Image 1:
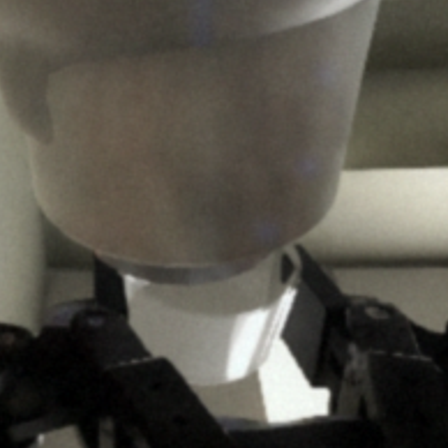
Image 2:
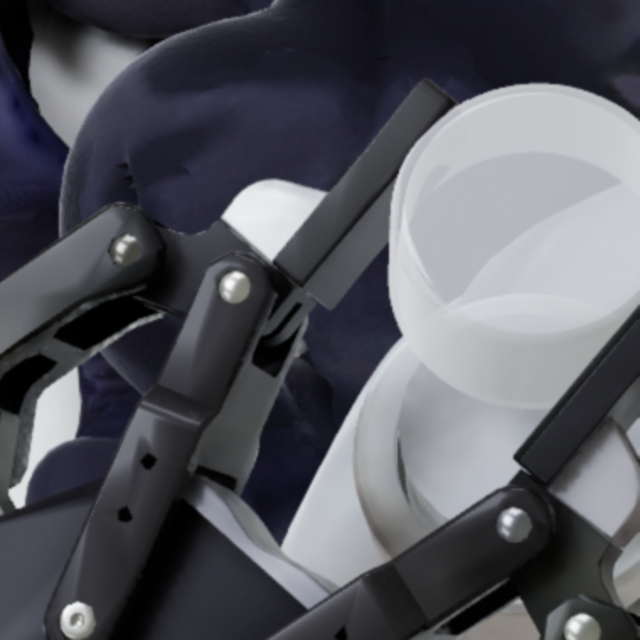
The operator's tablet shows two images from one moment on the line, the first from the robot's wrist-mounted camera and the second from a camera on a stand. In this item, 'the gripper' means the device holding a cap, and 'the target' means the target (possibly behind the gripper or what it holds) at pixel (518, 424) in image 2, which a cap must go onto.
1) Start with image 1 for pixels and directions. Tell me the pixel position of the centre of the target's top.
(179, 223)
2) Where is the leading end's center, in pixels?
(206, 252)
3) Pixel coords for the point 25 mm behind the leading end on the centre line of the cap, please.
(195, 322)
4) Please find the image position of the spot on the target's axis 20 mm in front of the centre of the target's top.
(177, 294)
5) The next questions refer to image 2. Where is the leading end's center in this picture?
(532, 275)
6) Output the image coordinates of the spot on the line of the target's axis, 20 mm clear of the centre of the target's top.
(512, 381)
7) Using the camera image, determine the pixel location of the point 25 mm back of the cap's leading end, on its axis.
(535, 212)
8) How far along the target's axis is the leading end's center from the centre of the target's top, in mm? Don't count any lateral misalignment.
20.6 mm
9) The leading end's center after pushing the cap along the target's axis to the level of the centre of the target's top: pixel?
(537, 323)
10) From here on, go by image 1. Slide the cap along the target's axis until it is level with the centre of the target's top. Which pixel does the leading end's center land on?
(211, 181)
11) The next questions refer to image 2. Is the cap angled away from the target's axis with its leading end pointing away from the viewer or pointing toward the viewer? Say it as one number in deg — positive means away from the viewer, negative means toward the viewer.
1
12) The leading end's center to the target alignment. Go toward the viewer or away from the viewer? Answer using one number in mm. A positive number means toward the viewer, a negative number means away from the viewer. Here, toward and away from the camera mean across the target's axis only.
17.5
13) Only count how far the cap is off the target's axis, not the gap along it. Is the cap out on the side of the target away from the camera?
Yes
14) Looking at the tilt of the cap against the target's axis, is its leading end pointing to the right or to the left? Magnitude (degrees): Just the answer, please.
Left, 4°
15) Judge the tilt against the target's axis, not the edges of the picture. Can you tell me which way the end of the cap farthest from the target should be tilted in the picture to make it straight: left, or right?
Left
